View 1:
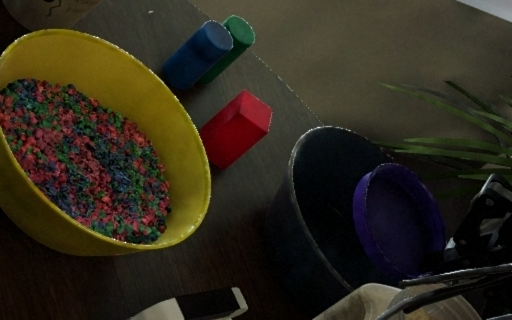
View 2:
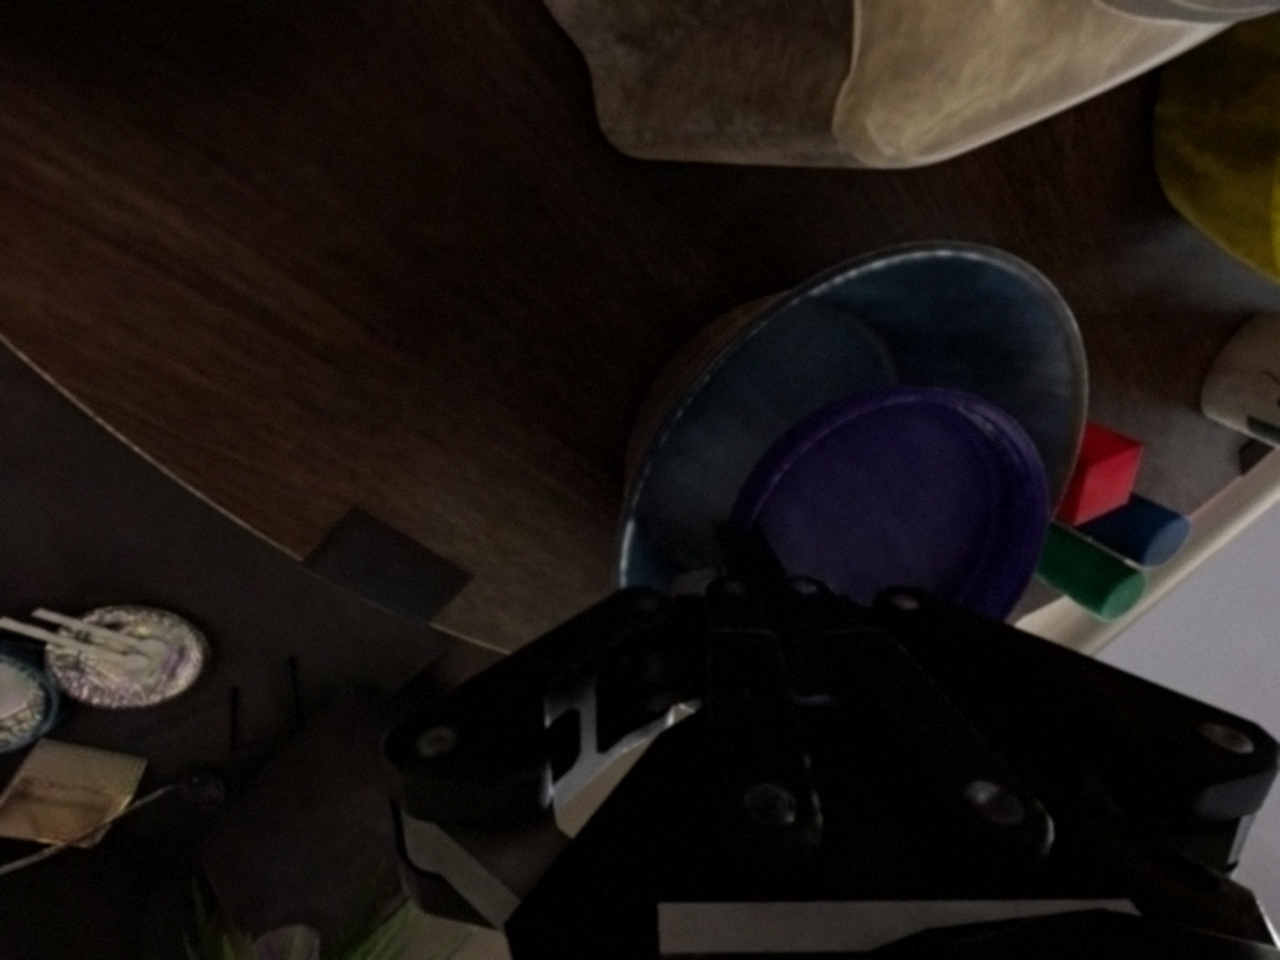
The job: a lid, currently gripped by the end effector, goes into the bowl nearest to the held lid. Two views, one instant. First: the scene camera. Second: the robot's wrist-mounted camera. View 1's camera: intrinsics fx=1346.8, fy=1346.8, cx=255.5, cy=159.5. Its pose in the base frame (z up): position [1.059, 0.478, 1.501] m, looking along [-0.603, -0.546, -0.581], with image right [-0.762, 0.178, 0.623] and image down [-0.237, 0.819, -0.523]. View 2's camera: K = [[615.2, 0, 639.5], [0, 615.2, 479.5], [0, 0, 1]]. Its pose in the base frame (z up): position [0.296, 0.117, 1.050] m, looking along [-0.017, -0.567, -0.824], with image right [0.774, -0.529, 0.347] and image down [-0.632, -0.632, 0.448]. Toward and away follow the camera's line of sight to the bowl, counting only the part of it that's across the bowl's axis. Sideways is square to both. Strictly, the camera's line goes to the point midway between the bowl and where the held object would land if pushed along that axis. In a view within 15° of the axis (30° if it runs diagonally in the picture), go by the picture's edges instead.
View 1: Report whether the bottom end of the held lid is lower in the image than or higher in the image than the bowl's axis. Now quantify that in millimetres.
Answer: lower, 12.5 mm
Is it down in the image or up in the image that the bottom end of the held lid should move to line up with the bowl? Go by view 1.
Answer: up
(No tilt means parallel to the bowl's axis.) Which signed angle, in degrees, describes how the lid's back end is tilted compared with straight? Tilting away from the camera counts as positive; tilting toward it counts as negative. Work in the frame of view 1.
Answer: -5°
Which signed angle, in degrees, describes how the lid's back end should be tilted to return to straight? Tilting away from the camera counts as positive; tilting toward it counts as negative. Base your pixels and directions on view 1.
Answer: +5°
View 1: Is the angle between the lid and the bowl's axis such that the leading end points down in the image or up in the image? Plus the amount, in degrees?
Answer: up, 11 degrees
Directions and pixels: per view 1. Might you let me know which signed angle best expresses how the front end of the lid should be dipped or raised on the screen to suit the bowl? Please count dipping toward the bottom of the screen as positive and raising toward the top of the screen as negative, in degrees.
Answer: +11°
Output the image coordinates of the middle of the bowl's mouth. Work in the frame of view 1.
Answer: [373, 220]
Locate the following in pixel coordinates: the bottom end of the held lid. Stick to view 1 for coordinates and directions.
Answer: [391, 226]
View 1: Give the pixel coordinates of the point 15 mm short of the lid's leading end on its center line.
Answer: [406, 221]
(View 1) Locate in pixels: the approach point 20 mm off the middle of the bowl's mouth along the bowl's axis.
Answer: [390, 207]
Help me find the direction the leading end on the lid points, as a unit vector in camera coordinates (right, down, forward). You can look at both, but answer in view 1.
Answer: [-0.68, 0.33, 0.65]
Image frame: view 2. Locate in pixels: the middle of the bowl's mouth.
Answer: [865, 527]
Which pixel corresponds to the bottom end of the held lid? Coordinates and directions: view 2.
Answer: [866, 536]
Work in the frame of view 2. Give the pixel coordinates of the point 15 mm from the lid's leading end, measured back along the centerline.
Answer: [895, 559]
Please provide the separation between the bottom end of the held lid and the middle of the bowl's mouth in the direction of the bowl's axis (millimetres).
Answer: 12.0 mm
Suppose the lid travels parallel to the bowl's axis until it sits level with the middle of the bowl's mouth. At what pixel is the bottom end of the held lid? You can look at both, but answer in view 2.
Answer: [841, 516]
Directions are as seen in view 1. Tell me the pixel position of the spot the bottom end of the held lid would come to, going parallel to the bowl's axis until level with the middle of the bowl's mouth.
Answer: [381, 234]
